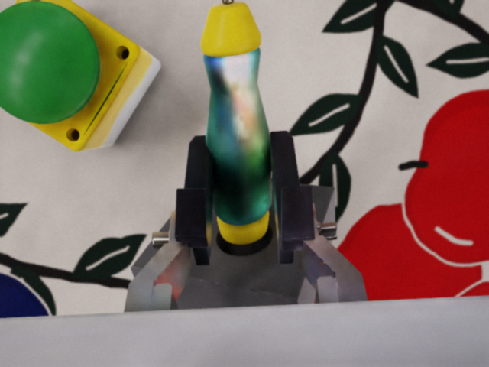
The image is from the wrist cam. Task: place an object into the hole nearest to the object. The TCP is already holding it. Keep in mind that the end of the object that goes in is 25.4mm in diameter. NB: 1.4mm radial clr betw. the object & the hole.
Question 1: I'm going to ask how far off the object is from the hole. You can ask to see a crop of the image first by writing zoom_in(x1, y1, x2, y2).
zoom_in(130, 50, 390, 310)
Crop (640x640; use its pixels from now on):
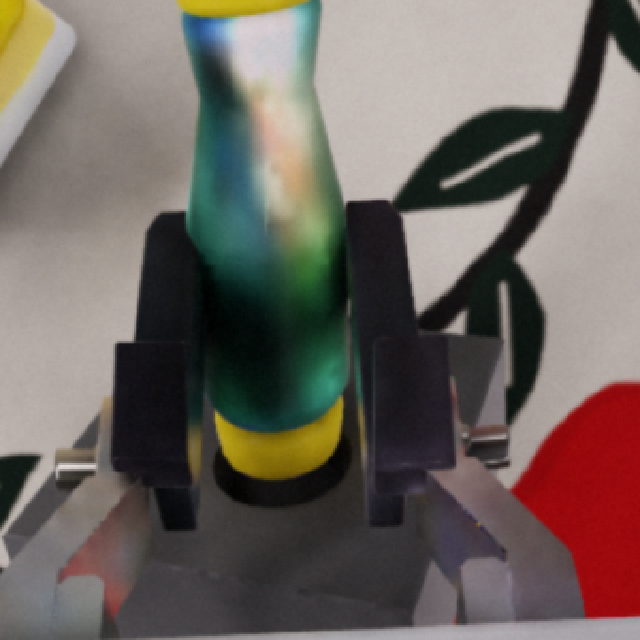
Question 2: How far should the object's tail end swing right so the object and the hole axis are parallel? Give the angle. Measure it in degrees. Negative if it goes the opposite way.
-0.7
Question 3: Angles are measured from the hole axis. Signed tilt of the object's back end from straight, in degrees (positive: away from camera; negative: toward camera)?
+3.1°
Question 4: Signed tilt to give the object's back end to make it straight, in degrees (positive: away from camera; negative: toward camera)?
-3.1°
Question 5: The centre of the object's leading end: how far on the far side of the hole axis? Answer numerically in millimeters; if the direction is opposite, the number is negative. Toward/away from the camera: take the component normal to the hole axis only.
1.8
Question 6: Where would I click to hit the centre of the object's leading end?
(281, 448)
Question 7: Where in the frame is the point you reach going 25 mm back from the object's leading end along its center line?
(267, 340)
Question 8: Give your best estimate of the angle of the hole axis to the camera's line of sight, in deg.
50.5
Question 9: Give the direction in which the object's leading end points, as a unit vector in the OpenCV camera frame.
[0.11, 0.86, 0.49]
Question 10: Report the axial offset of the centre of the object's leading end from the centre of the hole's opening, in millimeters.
1.0
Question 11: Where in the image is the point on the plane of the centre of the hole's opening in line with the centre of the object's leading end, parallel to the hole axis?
(282, 452)
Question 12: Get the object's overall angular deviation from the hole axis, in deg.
3.2
